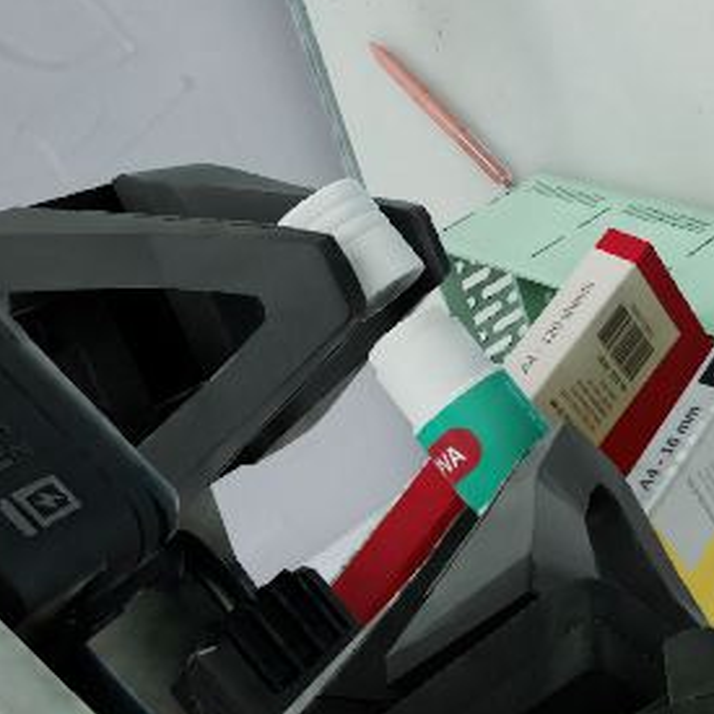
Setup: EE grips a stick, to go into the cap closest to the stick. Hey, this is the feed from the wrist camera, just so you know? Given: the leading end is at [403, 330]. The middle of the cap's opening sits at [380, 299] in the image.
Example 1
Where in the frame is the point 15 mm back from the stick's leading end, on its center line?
[456, 397]
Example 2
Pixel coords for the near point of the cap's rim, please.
[376, 293]
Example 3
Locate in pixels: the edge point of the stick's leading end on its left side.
[366, 358]
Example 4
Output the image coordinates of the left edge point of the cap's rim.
[340, 330]
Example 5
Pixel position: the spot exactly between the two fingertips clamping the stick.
[537, 497]
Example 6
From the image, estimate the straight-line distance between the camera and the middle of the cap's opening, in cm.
20.3 cm
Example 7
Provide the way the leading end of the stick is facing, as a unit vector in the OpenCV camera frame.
[-0.62, -0.78, 0.07]
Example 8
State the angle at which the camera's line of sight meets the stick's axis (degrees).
78.7
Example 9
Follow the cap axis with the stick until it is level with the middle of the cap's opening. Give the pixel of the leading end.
[377, 297]
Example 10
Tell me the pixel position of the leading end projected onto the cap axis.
[406, 331]
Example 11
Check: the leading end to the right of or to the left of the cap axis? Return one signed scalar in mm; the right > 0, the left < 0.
-0.2
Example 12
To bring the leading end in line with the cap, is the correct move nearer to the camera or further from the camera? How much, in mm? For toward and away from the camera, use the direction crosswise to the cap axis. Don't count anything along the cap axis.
Hard to tell from this view: somewhere between 6.0 mm nearer and 8.0 mm further. A closer look or another angle would help.
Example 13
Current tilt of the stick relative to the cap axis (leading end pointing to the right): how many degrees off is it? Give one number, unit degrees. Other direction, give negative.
0.3
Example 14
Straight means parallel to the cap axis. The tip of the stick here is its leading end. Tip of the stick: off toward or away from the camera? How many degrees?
Away, 4.7°
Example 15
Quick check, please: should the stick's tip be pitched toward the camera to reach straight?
Yes
